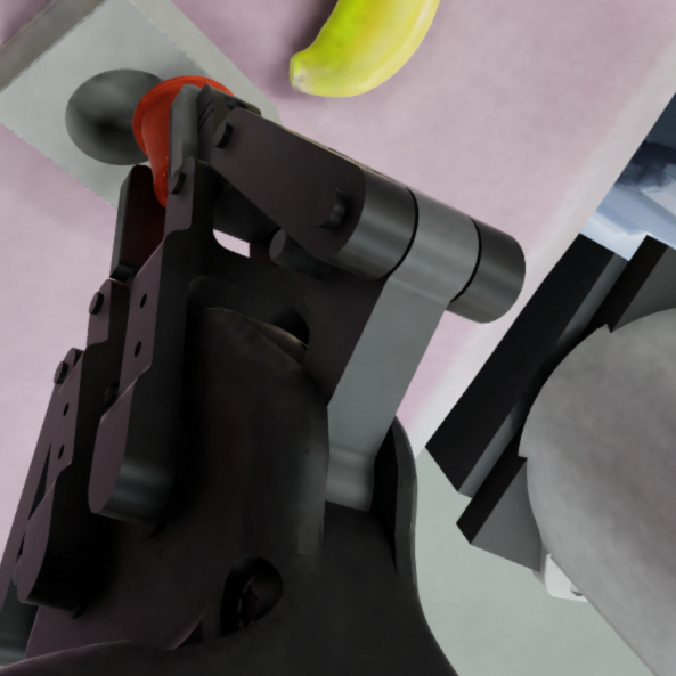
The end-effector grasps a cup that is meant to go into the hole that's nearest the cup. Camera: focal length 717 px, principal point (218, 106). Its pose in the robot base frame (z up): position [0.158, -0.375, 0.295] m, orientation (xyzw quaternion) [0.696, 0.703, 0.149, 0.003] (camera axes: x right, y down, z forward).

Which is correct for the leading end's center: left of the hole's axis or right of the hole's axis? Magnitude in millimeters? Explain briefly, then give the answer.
Leading end at (187, 120), hole at (125, 119)
Gap along the axis ≈ 7.7 mm
Pushed straight in, it lands at (185, 105)
Its miss has a component of 61.0 px right
Scale that way ≈ 3.42 px/mm
Offset = 61.0 / 3.42 = 17.8 mm
So: Right, 17.8 mm
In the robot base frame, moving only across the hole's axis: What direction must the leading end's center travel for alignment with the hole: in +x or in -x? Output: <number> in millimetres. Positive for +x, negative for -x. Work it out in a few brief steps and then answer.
Move right ≈ -17.8 mm, along [-0.11, 0.99, 0.10]
Move away from the camera ≈ 2.7 mm, along [0.92, 0.13, -0.36]
x: -17.8 × -0.11 + 2.7 × 0.92 = 4.4 mm
So: +4.4
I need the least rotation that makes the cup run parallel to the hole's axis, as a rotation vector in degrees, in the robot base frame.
[0, 0, 0]
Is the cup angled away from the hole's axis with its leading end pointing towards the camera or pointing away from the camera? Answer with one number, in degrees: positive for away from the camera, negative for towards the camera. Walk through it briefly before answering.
Leading end at (187, 120)
10 mm back along its center line: (190, 141)
If it were straight, that would be at (190, 141)
The difference has a component of 0.1 px towards the camera
At about 2.92 px/mm, that's 0.1 / 2.92 = 0.0 mm
Its tail end leans asin(0.0 / 10) = 0° that way
So: 0
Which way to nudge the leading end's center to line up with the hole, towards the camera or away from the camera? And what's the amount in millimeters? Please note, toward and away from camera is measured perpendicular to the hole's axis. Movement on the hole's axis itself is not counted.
Away, 2.7 mm
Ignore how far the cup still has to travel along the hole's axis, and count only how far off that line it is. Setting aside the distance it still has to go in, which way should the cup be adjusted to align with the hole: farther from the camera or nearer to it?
Farther
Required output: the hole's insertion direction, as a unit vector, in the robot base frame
[-0.37, 0.05, -0.93]
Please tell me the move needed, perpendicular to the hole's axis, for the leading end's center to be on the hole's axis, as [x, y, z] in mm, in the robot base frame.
[4.4, -17.3, -2.7]
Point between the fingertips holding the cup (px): (187, 162)
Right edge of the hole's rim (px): (183, 113)
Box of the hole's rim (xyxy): [65, 68, 183, 165]
